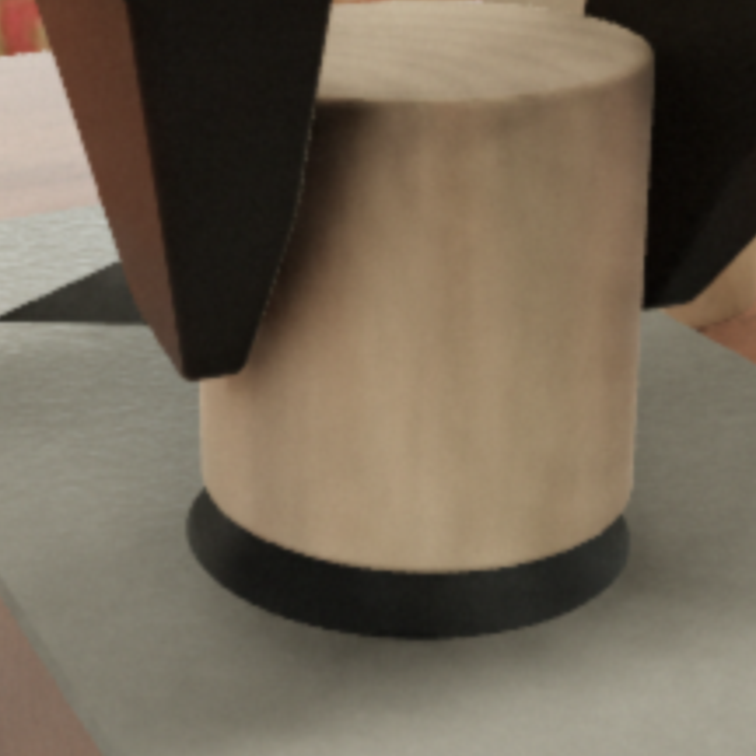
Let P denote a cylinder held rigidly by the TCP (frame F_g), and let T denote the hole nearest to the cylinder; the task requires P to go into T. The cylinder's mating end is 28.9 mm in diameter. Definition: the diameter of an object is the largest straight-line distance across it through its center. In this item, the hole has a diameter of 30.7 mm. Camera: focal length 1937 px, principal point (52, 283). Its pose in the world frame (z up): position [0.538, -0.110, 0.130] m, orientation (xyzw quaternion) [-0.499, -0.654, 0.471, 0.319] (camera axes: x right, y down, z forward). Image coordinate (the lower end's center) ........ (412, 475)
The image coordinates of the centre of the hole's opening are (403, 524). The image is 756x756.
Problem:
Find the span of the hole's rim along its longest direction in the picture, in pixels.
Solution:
444 px
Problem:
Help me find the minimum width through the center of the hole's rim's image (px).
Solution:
207 px
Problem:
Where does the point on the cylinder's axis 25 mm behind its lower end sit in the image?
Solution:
(420, 121)
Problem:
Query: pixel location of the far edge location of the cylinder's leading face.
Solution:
(413, 392)
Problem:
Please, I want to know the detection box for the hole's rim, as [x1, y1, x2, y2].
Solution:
[186, 431, 629, 639]
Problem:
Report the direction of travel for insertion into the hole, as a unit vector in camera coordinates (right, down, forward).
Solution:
[0.05, 0.93, 0.35]
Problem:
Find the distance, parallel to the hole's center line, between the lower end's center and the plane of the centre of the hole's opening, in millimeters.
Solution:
5 mm
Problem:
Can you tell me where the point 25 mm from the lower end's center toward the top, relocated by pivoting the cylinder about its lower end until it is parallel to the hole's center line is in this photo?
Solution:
(417, 123)
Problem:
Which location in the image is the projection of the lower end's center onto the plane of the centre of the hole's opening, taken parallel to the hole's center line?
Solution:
(411, 541)
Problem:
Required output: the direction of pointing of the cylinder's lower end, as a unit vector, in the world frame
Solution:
[0.02, 0.00, -1.00]
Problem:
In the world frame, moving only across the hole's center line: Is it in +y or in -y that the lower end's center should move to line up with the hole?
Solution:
-y
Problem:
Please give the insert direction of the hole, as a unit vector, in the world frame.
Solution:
[0.00, 0.00, -1.00]
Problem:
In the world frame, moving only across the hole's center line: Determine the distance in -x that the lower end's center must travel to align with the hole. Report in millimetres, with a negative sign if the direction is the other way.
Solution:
2
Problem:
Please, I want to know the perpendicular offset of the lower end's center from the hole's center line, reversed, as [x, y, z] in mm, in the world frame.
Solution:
[-2.4, -0.9, 0.0]
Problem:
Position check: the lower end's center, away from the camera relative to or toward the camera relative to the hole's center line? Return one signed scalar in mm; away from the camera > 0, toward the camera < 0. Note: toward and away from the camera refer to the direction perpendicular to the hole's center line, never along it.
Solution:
-3
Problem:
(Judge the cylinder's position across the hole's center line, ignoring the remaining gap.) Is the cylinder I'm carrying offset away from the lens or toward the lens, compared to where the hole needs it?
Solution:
It's offset toward the lens.
